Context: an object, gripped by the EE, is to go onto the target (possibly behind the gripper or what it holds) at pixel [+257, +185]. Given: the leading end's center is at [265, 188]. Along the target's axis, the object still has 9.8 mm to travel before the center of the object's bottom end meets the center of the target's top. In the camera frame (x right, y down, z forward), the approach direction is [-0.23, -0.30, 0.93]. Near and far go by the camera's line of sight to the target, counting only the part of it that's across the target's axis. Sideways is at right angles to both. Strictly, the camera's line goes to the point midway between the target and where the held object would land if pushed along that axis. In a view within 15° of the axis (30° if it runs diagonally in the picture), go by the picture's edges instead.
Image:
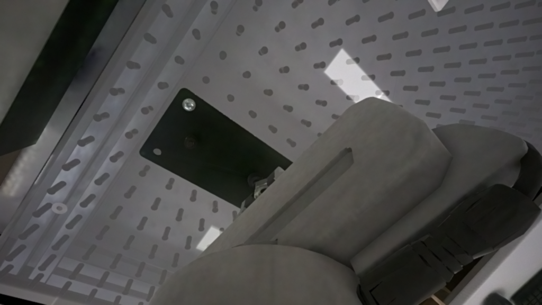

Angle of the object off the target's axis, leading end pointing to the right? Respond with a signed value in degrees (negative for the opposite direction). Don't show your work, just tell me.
11.3
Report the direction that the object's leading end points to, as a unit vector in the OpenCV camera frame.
[-0.03, -0.31, 0.95]
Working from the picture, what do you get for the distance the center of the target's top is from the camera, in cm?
20.8 cm
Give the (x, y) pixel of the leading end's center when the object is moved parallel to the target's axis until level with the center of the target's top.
[263, 183]
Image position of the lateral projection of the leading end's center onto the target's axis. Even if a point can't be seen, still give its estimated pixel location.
[259, 190]
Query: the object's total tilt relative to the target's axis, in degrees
12.0
